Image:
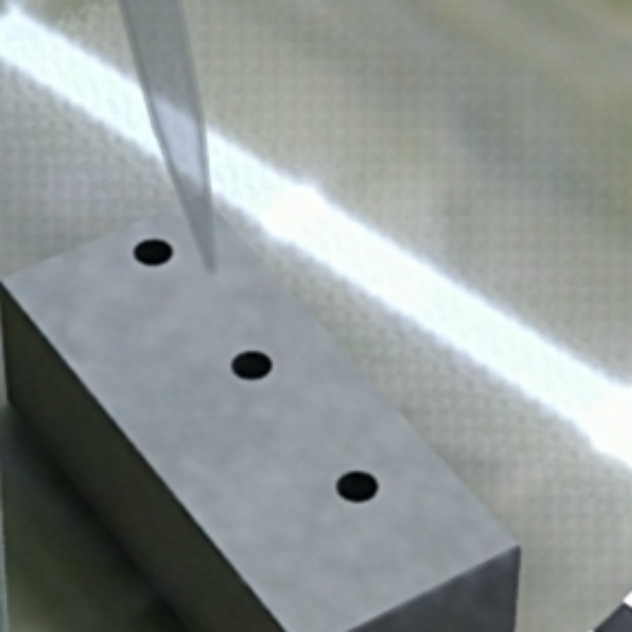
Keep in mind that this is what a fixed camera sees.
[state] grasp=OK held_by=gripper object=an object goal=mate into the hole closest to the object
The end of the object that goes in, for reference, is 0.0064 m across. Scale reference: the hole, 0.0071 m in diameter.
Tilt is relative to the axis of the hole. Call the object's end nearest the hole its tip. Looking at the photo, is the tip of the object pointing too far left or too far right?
It's pointing too far right.
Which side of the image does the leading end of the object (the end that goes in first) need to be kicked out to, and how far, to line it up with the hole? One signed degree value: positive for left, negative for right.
8°
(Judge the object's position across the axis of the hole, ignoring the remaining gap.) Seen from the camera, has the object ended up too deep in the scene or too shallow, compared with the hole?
Too shallow
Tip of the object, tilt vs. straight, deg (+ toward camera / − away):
-5°
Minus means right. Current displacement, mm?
6.4 mm
